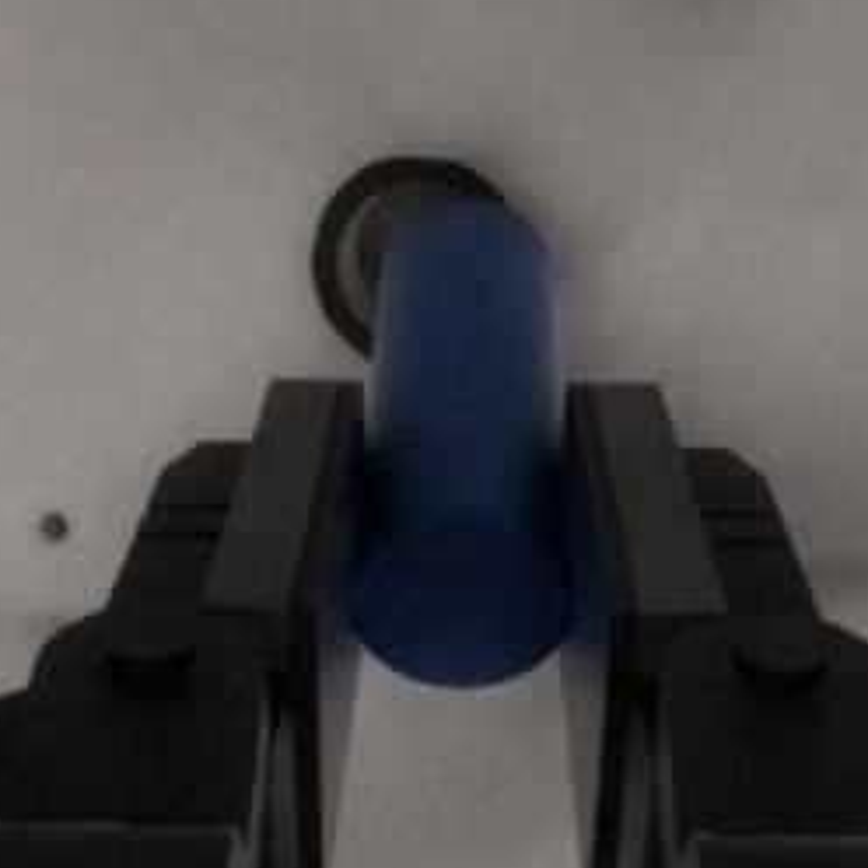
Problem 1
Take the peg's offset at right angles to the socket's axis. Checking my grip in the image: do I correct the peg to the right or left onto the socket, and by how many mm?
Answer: Left, 5.3 mm
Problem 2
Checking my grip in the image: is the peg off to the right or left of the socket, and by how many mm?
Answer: Right, 5.3 mm
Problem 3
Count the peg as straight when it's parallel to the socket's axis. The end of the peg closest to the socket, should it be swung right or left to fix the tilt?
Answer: It should be swung right.
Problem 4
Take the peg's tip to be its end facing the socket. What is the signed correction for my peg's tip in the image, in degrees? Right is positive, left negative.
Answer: 10°
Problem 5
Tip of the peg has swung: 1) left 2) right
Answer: 1
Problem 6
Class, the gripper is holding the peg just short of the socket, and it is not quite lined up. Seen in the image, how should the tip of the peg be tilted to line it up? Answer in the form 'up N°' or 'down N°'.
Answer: down 17°
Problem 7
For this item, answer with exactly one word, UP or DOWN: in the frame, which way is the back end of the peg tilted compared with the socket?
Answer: DOWN
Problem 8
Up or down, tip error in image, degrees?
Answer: Up 17°
